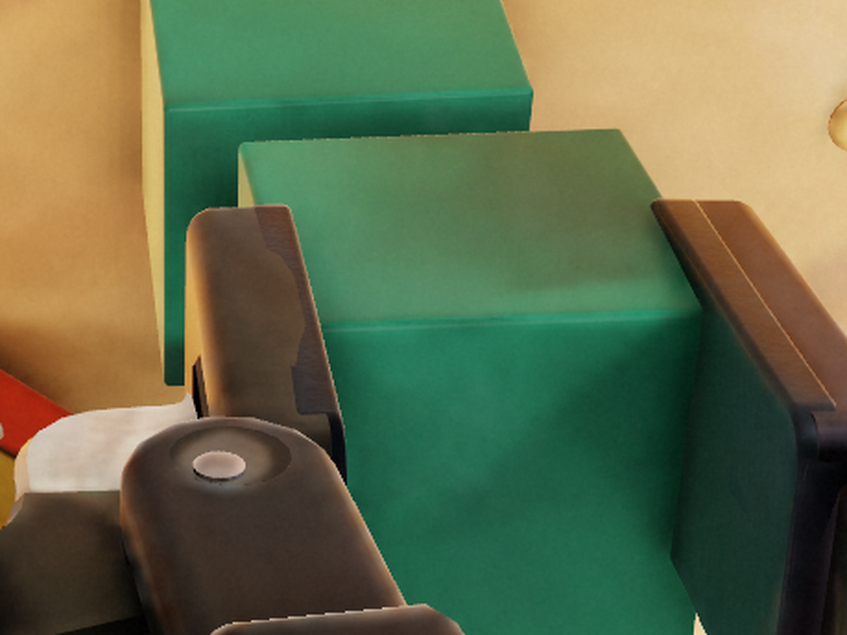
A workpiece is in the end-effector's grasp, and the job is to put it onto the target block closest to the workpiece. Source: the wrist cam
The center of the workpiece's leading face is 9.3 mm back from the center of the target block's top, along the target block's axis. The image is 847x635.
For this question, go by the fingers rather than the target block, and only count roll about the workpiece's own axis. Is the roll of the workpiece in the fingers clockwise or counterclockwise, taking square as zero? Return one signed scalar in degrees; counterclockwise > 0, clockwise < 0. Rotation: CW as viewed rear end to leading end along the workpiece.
0
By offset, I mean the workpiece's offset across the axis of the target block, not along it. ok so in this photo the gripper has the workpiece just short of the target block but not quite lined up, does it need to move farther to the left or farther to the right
farther to the left
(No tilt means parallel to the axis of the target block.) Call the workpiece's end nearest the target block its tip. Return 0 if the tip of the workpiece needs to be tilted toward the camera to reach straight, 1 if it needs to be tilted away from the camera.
0
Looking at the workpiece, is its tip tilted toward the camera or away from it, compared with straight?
away
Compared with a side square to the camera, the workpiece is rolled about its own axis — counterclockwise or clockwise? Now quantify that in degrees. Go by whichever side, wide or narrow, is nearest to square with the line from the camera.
Clockwise, 21°
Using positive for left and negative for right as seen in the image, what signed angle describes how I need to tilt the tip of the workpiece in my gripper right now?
-3°
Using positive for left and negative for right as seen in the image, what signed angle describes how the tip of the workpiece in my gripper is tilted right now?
3°
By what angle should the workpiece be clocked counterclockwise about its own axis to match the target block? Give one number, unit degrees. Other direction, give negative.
1
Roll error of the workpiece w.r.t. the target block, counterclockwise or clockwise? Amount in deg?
Clockwise, 1°
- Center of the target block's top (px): (341,247)
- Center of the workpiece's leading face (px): (420,301)
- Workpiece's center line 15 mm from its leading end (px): (457,399)
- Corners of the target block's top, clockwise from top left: (161,106), (537,88), (504,375), (162,391)
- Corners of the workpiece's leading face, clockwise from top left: (238,139), (622,125), (589,451), (232,466)
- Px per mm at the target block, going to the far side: 9.6
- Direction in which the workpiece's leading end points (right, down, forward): [-0.03, -0.47, 0.88]
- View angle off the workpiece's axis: 31°
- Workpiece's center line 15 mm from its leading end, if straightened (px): (453,428)
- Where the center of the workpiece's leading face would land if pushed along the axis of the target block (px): (402,231)
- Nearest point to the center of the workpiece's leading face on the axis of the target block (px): (356,317)
